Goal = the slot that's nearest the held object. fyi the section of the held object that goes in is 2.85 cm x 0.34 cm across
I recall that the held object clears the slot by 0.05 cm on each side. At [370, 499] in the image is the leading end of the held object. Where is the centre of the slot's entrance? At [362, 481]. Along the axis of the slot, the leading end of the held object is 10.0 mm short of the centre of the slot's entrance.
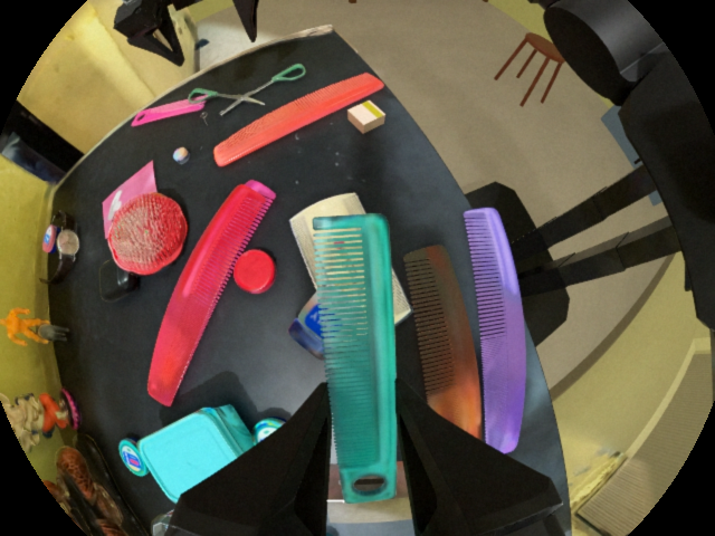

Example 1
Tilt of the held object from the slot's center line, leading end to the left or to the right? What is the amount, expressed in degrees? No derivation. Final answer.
Right, 3°
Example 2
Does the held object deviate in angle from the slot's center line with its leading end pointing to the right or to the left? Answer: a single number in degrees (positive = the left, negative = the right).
-3
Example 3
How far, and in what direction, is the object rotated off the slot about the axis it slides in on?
5 degrees counterclockwise
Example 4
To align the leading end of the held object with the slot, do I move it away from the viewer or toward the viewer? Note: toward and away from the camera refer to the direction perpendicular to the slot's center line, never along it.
Away
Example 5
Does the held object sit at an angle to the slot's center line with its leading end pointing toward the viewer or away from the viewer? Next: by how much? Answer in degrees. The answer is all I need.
Toward, 6°
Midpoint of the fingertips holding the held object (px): [362, 391]
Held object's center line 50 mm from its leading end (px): [365, 437]
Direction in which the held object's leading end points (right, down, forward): [0.07, 1.00, 0.05]
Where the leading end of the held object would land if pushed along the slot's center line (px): [370, 507]
